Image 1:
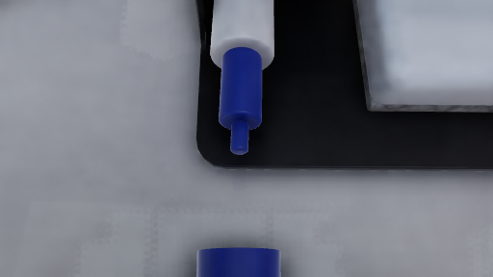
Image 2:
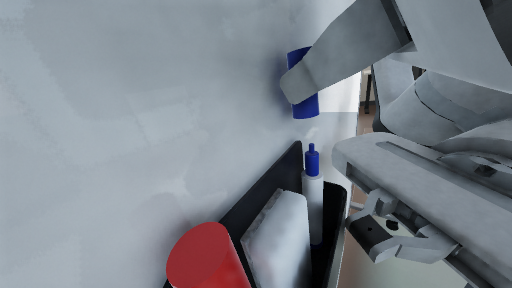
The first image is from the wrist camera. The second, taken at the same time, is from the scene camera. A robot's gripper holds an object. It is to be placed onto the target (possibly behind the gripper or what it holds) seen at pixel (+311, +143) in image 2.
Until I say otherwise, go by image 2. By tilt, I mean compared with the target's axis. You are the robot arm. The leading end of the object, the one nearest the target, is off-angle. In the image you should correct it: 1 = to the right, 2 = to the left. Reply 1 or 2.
2
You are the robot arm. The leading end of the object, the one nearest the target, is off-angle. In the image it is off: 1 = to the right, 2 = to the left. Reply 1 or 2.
1
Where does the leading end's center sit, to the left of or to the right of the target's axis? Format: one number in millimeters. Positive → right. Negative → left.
-3
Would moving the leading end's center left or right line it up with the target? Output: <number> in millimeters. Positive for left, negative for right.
-3
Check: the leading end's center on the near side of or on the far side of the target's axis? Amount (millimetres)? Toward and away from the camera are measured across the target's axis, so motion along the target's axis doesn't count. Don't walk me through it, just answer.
far side, 1 mm
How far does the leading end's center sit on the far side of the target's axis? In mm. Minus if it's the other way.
1
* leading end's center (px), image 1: (238, 251)
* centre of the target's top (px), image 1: (239, 152)
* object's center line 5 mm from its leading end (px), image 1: (238, 274)
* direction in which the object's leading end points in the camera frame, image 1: [0.00, -0.93, 0.36]
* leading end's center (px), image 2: (305, 115)
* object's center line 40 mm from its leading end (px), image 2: (300, 53)
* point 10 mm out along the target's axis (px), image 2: (311, 131)
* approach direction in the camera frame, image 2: [0.18, 0.90, 0.39]
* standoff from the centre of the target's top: 23 mm
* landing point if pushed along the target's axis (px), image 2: (307, 143)
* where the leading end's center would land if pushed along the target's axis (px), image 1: (240, 157)
